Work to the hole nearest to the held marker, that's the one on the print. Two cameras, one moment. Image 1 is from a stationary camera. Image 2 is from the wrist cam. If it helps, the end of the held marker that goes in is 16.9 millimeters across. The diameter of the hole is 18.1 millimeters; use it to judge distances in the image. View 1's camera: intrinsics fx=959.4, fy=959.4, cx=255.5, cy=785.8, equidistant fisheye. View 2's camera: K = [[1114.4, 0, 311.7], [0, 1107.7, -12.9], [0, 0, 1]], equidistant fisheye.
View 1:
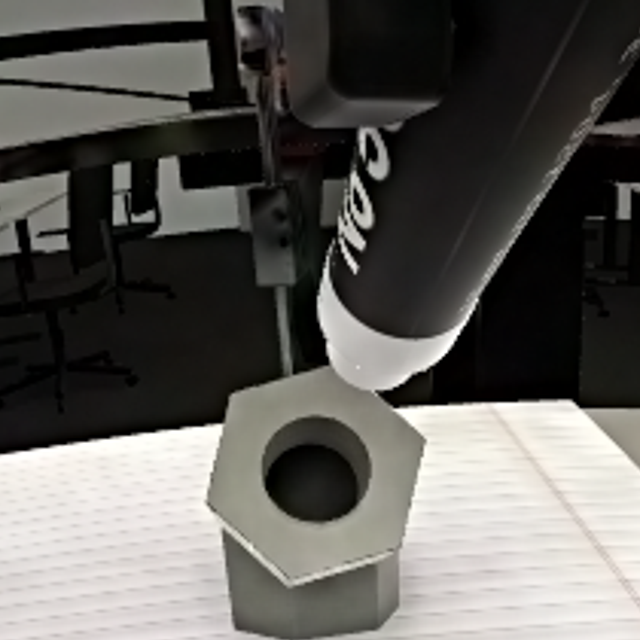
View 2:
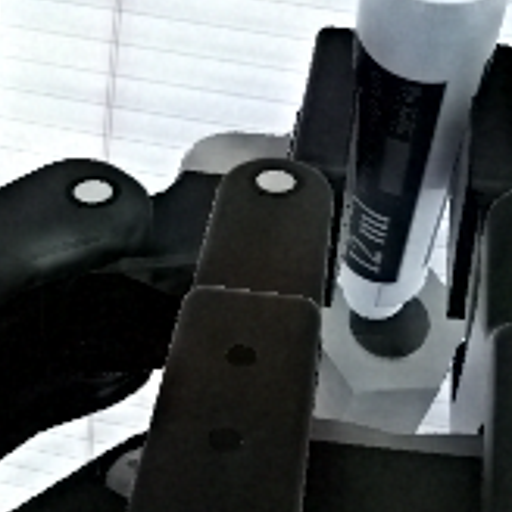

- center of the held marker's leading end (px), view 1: (372, 349)
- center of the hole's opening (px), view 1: (316, 468)
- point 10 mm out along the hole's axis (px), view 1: (318, 459)
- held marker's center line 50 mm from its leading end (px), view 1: (459, 142)
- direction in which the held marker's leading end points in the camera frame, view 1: [-0.03, -0.07, 1.00]
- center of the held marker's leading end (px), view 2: (375, 289)
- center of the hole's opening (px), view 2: (389, 321)
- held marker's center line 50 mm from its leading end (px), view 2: (400, 168)
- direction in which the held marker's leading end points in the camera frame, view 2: [-0.02, 0.61, 0.80]
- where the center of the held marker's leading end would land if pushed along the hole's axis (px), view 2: (351, 359)
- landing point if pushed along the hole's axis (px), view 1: (353, 403)

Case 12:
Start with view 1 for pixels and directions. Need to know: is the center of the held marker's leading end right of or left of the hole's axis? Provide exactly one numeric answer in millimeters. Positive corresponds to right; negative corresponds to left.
6.3

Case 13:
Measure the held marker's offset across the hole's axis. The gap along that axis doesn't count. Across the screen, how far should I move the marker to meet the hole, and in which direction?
6.3 mm to the left

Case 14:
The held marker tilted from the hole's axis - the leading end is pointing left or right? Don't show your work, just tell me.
left

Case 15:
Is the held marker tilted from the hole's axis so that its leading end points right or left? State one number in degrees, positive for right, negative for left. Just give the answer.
-3

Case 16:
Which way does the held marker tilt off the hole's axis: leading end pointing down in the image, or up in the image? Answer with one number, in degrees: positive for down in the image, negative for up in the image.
6

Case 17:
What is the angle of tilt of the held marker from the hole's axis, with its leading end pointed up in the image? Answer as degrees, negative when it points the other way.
-6

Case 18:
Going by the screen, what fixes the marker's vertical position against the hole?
Bring it lower

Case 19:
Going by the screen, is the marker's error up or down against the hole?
The error is up on the screen.

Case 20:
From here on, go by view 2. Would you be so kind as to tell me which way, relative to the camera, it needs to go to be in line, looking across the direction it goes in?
Away from the camera

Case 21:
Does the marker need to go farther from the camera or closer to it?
Farther from the camera, by 11.9 mm.

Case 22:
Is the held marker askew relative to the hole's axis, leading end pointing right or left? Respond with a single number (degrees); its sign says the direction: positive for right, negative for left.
3

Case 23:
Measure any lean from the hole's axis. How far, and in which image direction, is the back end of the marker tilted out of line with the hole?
3° to the left
